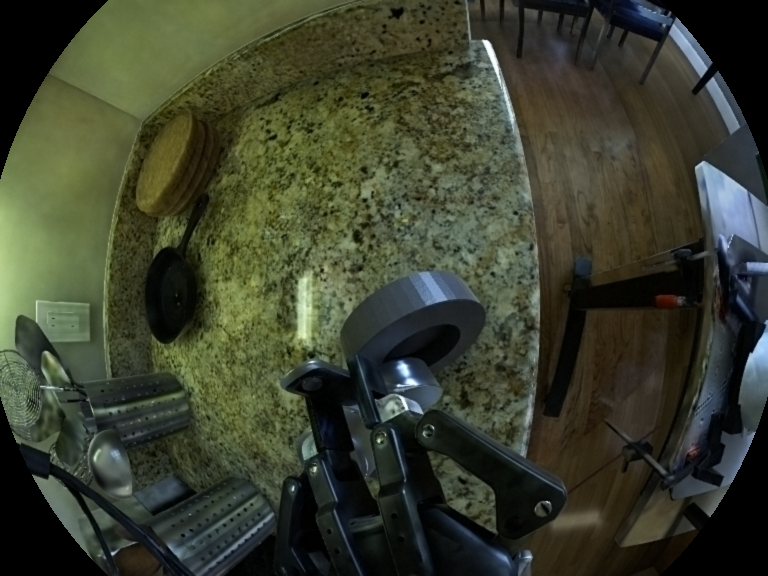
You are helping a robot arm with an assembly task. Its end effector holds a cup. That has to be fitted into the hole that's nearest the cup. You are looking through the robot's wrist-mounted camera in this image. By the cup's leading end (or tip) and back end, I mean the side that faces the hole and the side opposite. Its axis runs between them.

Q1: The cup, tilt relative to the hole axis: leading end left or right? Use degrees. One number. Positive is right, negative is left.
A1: 0

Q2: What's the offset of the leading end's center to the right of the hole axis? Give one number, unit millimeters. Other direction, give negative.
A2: -28.2

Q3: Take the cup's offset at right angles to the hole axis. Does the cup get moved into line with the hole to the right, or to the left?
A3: right

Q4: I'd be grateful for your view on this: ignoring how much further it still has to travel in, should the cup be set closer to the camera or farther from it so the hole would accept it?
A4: closer

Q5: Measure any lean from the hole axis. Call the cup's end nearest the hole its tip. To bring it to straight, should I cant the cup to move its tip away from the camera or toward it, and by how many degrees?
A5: Tip toward the camera, 3°
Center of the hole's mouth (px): (422, 352)
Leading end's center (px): (391, 377)
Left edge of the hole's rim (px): (383, 371)
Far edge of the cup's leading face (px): (399, 389)
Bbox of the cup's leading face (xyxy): [356, 355, 424, 395]
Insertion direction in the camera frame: [-0.35, -0.68, 0.64]
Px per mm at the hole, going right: 1.4
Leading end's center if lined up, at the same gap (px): (425, 357)
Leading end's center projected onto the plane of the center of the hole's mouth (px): (389, 372)
